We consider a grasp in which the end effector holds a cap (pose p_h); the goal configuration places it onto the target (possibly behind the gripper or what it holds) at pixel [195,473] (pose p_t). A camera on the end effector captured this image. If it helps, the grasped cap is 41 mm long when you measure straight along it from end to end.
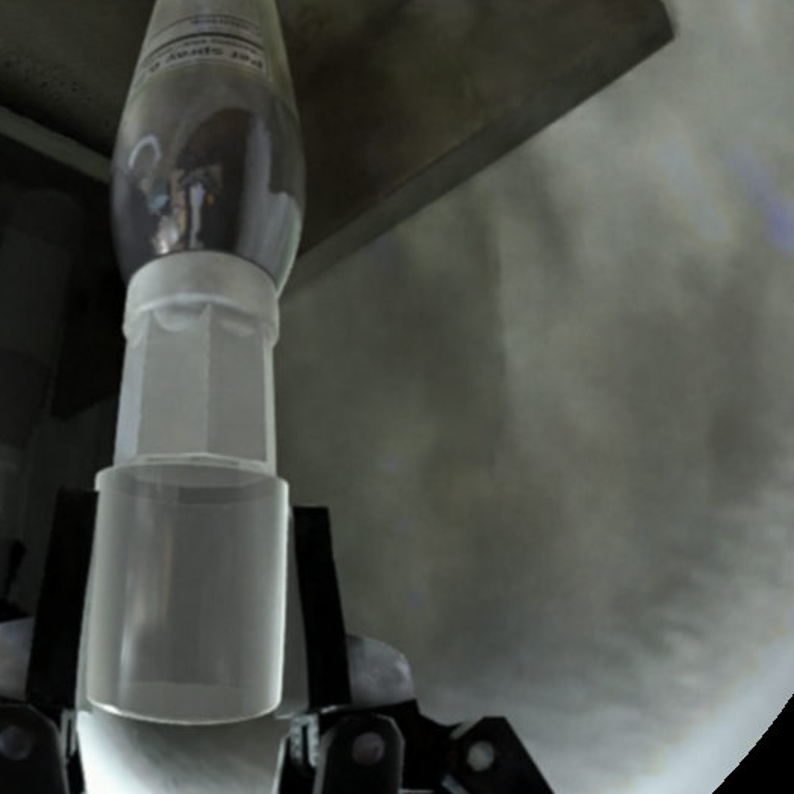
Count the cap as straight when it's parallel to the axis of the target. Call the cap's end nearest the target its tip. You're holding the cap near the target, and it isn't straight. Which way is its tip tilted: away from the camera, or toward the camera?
away
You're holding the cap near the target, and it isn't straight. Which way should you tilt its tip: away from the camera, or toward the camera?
toward
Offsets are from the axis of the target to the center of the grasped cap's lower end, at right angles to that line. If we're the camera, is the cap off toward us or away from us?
away from us
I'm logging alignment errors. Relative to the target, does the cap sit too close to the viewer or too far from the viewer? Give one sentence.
It sits too far from the viewer.
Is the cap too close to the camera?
No.
